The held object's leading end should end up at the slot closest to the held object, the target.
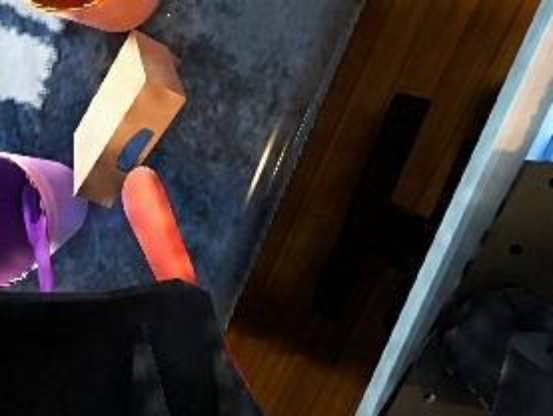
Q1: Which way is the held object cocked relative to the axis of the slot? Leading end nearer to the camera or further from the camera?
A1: Further
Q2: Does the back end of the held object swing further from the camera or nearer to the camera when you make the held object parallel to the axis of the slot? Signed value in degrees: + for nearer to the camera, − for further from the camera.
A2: -5
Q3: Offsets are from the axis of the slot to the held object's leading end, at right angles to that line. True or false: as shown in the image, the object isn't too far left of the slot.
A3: False
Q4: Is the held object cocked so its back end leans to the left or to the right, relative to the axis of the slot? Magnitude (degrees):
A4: 9° right
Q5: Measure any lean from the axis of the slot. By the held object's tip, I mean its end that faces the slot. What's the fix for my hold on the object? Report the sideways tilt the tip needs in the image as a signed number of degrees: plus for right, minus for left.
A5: 9°
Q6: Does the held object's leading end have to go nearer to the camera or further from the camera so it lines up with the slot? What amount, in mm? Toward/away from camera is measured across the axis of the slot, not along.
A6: 0.6 mm nearer
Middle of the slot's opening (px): (132,150)
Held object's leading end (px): (132,178)
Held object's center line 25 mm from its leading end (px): (147,211)
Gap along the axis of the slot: 20.1 mm
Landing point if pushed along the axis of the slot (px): (128,151)
